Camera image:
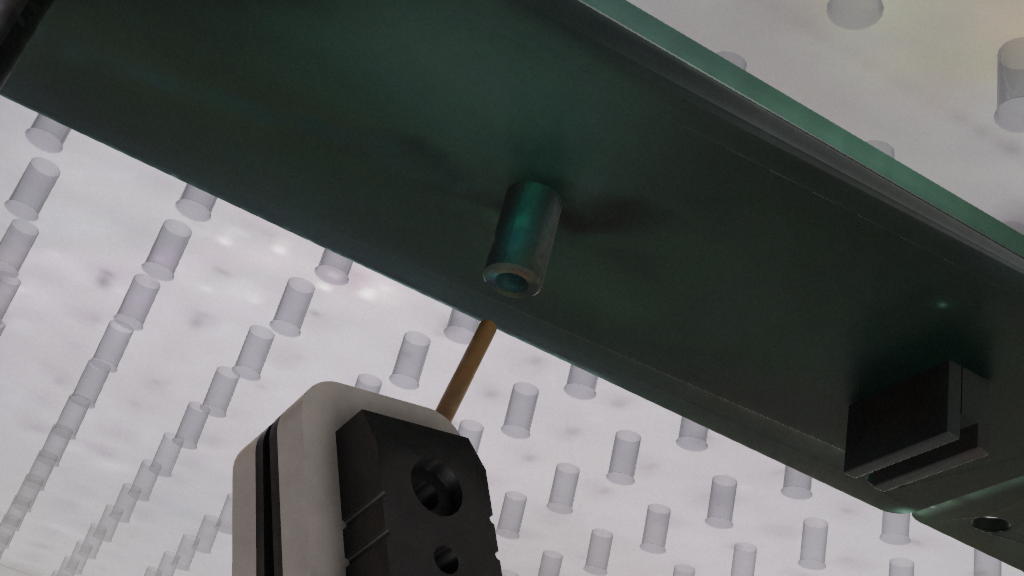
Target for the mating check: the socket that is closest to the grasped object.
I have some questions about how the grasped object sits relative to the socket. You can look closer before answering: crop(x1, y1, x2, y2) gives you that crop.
crop(330, 190, 650, 510)
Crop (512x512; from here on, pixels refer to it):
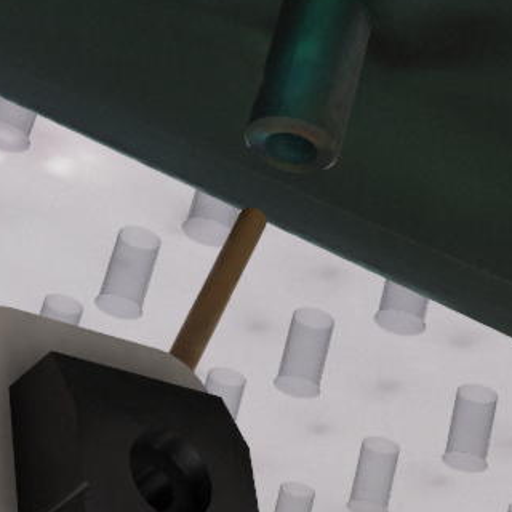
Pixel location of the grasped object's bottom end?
(253, 217)
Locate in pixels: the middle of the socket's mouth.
(290, 148)
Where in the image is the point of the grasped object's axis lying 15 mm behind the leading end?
(200, 323)
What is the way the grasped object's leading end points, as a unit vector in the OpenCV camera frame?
[0.27, -0.54, 0.79]
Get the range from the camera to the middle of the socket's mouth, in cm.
15.8 cm
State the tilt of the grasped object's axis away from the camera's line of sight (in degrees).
39 deg
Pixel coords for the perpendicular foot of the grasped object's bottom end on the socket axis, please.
(286, 164)
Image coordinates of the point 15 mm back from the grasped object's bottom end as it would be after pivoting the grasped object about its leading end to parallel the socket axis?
(212, 370)
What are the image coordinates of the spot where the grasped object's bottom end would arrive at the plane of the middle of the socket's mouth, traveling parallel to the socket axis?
(258, 202)
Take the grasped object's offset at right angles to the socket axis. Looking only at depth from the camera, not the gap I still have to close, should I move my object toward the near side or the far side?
Toward the near side.
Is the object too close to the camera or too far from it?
Too far
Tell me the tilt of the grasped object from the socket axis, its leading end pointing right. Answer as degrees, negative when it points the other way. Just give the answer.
7
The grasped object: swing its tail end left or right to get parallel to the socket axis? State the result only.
Right
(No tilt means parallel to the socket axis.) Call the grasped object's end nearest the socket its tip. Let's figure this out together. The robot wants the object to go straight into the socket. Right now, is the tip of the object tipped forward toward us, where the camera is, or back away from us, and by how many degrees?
Back away from us, 21 degrees.
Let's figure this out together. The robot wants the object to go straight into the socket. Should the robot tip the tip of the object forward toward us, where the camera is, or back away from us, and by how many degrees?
Forward toward us, 21 degrees.
